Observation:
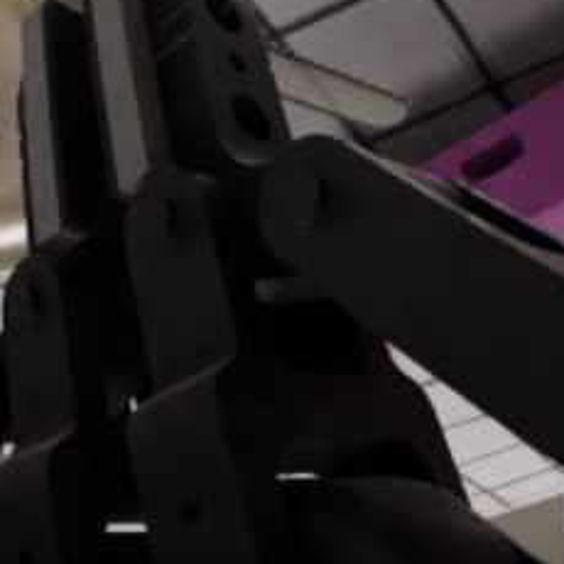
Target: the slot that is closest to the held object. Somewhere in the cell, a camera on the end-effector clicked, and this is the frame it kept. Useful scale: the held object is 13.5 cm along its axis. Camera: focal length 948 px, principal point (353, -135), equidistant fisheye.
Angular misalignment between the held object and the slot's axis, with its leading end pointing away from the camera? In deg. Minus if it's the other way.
-3.9
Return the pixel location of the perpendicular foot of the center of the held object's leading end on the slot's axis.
(444, 134)
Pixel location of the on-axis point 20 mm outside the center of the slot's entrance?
(450, 138)
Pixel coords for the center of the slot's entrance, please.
(492, 159)
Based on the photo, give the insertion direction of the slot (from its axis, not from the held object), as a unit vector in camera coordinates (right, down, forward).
[0.52, 0.46, 0.72]
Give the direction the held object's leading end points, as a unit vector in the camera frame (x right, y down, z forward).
[0.60, 0.41, 0.69]
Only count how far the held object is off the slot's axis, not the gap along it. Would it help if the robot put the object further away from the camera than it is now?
No
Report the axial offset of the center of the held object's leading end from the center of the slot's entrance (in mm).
23
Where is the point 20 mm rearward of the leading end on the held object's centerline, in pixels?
(337, 95)
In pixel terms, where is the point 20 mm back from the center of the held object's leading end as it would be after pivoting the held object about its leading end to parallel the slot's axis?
(346, 91)
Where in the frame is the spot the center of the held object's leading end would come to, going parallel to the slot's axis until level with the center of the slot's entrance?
(452, 145)
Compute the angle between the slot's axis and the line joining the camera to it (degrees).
26.7
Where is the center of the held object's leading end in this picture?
(400, 119)
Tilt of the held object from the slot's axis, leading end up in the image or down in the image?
Up
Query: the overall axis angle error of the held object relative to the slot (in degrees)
5.7
